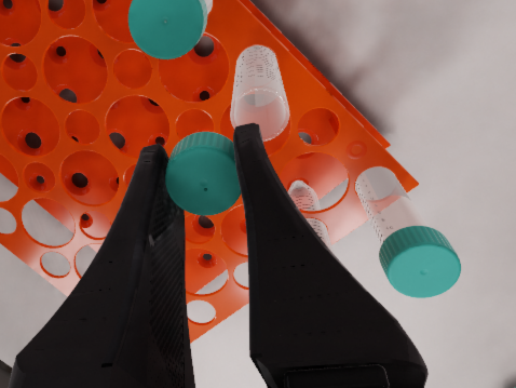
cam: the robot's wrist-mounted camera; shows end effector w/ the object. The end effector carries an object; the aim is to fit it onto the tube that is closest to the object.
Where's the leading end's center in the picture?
(206, 166)
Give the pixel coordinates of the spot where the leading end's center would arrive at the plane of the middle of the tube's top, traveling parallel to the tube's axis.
(208, 154)
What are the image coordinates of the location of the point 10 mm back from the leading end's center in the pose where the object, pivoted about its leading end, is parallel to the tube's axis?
(203, 181)
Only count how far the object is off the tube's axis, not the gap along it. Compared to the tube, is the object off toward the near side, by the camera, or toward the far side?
Toward the far side, 13 mm.
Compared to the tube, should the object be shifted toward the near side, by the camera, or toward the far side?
Toward the near side, 13 mm.
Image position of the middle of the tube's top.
(259, 114)
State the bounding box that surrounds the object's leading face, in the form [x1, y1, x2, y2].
[169, 131, 244, 199]
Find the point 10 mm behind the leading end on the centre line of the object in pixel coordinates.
(203, 181)
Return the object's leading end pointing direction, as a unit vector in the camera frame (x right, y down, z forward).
[0.16, -0.44, 0.88]
